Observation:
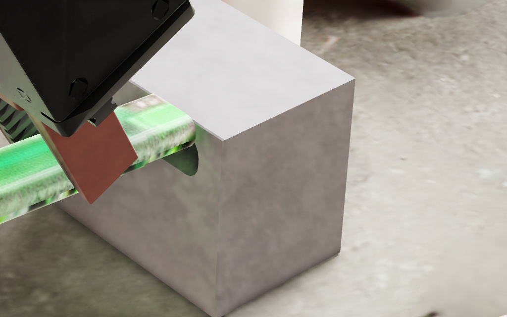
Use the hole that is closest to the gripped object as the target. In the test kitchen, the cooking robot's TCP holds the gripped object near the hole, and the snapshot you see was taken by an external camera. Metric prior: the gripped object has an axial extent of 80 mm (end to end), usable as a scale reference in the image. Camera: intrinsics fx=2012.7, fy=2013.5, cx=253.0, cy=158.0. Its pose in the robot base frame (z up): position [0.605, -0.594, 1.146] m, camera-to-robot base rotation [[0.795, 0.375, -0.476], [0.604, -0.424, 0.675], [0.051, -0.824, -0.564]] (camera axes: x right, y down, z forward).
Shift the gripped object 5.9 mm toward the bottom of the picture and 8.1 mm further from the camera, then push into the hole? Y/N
No. Tilt the gripped object's rear end 3° toward the bottom of the picture and 2° further from the camera, pivoting on its leading end. Then make that move, and slide it straight in.
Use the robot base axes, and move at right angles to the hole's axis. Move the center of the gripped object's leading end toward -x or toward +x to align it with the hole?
-x
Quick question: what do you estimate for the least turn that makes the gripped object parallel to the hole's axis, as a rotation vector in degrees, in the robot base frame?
[4, -1, 0]
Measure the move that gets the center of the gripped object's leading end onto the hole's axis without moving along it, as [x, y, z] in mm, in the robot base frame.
[-2.0, 0.4, -9.9]
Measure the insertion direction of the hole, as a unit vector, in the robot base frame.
[0.17, 0.99, 0.00]
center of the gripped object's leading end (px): (170, 120)
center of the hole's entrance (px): (169, 143)
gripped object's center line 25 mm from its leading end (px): (105, 145)
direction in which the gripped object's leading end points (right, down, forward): [0.73, -0.30, 0.62]
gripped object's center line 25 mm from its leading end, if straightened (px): (104, 150)
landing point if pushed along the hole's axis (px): (174, 118)
